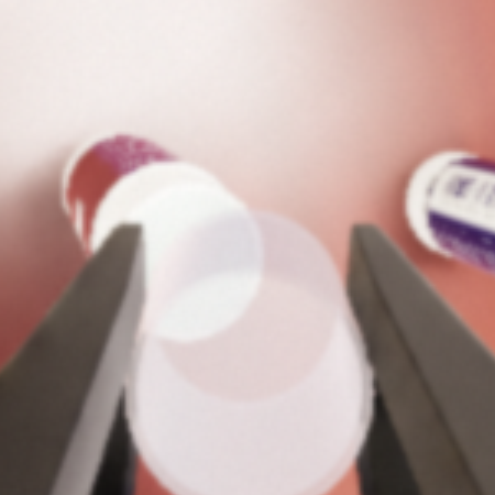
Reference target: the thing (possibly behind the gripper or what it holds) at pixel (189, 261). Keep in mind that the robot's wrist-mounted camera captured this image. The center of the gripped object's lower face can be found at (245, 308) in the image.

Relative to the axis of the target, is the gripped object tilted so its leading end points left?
No
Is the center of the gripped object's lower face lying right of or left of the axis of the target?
Right
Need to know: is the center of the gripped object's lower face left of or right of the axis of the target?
Right
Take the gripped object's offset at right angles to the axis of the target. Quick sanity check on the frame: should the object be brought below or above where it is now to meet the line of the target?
Above
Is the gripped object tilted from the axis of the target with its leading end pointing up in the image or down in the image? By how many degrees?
Up, 6°
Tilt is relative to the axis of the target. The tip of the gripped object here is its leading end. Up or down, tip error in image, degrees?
Up 6°
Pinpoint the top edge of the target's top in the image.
(190, 181)
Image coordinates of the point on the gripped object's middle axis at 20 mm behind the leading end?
(249, 376)
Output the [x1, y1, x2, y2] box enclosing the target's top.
[112, 182, 264, 341]
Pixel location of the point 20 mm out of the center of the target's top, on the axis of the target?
(220, 293)
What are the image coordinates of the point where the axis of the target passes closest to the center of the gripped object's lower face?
(221, 293)
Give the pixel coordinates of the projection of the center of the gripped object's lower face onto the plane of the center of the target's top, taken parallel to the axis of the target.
(210, 274)
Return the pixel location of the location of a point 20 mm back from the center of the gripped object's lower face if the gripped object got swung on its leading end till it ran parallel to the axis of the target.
(291, 355)
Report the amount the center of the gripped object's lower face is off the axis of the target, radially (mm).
3.7 mm
